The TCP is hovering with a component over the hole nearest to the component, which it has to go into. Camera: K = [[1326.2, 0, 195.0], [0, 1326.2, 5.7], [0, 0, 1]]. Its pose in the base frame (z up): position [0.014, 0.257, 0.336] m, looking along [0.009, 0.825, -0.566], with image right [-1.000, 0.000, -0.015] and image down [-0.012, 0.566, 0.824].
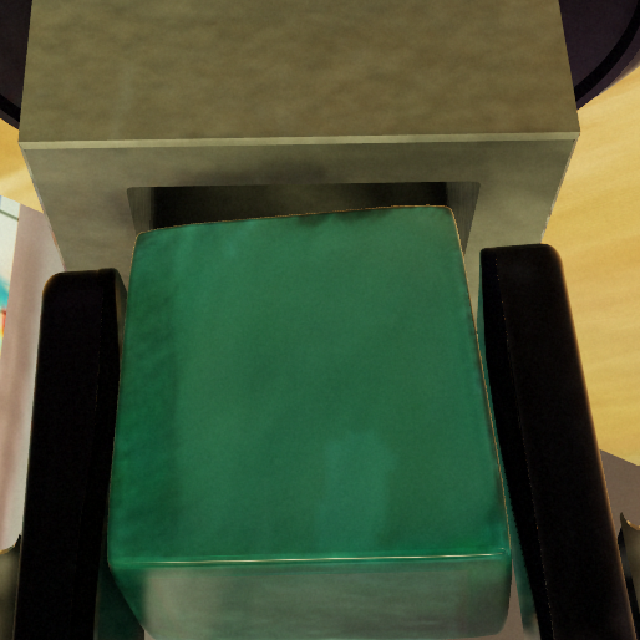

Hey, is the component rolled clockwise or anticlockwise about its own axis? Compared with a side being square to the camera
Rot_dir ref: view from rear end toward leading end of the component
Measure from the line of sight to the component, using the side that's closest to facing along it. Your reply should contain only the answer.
Anticlockwise
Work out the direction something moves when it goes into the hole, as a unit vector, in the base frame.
[0.00, 0.00, -1.00]
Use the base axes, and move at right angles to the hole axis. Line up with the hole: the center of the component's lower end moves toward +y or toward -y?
+y
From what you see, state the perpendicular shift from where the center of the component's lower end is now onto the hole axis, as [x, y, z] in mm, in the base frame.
[-1.0, 14.7, 0.0]
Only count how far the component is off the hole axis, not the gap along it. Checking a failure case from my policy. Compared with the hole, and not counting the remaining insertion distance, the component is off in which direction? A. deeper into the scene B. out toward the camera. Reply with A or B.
B
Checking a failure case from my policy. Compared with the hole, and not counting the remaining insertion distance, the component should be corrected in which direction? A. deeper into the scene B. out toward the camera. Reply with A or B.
A
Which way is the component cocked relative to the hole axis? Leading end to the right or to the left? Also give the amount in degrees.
0°
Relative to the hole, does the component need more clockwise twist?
Yes.
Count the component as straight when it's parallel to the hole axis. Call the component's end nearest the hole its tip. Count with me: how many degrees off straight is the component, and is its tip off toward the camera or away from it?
6 degrees, away from the camera.
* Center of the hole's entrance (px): (301, 242)
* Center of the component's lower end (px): (304, 272)
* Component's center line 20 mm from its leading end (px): (311, 457)
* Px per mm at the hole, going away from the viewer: 3.5
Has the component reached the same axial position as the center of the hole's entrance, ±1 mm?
No
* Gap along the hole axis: 10 mm
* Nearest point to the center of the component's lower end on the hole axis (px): (304, 323)
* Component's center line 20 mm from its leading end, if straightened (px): (311, 465)
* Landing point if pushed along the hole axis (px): (301, 186)
